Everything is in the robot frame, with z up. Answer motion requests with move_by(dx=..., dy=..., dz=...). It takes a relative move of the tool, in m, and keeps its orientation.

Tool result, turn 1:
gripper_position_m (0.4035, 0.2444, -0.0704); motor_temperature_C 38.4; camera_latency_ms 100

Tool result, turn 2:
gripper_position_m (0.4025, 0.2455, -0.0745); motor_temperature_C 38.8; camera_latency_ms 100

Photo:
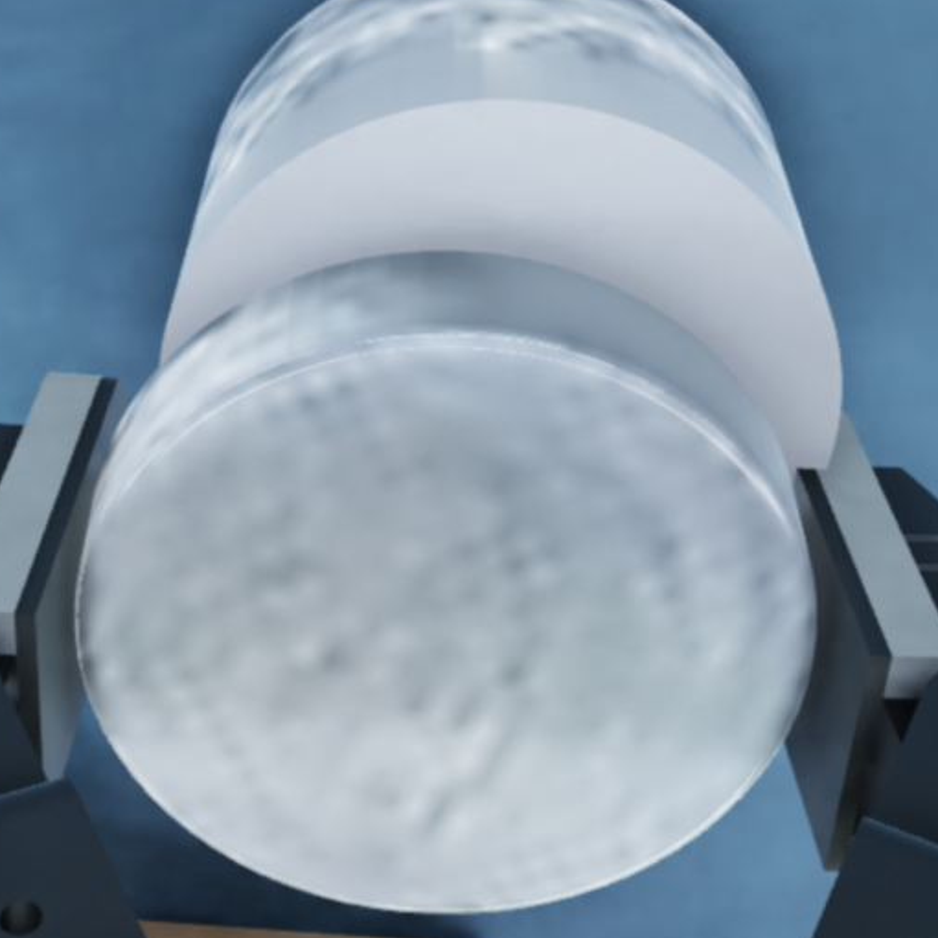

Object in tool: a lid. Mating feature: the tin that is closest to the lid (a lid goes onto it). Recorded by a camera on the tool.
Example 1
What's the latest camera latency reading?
100 ms
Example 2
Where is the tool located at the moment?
(0.4025, 0.2455, -0.0745)
